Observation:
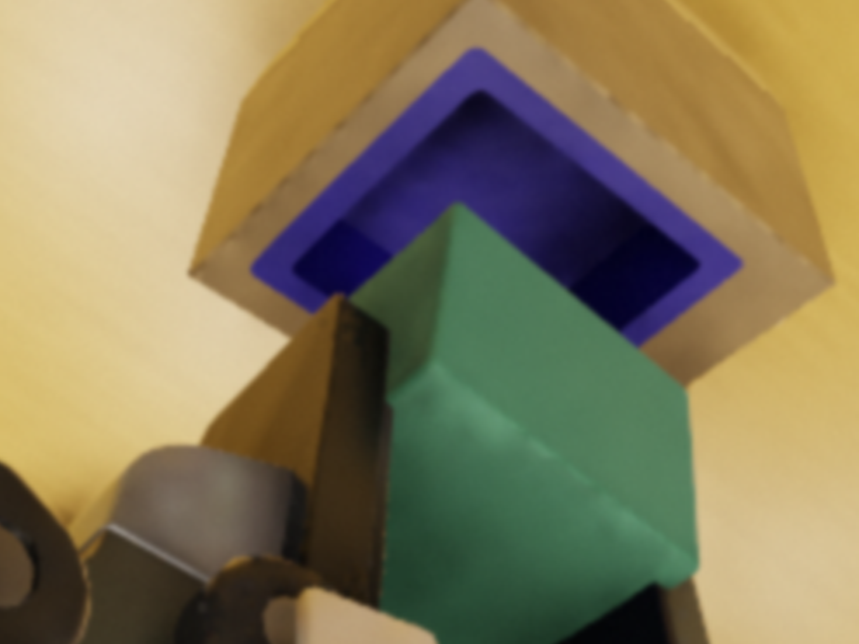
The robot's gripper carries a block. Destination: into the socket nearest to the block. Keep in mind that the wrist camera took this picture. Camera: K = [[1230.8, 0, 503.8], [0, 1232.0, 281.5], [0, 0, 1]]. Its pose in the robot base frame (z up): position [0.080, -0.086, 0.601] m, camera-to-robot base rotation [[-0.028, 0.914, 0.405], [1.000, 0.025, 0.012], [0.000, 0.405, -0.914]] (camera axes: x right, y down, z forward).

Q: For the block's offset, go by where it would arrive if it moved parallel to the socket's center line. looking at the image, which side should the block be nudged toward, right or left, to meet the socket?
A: right
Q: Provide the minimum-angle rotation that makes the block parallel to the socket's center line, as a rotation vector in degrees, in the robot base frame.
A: [-1, 5, 0]
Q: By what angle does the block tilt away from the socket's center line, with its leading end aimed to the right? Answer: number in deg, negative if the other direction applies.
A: 1
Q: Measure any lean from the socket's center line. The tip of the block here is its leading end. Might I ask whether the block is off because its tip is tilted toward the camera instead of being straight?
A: No
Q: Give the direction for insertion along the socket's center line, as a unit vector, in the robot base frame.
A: [-0.29, 0.00, -0.96]
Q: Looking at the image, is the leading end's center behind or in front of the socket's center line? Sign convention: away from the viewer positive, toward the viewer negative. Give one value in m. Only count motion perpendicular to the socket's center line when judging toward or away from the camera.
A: -0.0003
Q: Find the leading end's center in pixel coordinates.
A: (473, 385)
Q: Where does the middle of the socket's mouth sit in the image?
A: (496, 269)
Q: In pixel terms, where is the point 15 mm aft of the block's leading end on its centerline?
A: (466, 483)
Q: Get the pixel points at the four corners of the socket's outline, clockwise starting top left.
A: (283, 270), (479, 85), (710, 268), (509, 416)
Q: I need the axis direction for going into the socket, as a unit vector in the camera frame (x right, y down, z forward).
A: [0.01, -0.65, 0.76]
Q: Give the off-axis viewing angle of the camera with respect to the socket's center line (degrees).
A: 40
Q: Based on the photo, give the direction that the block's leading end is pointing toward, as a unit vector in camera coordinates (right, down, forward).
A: [0.03, -0.58, 0.81]
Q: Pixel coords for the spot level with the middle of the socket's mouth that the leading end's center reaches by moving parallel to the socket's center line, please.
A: (477, 267)
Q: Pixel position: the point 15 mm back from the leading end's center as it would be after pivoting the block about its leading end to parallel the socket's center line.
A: (469, 493)
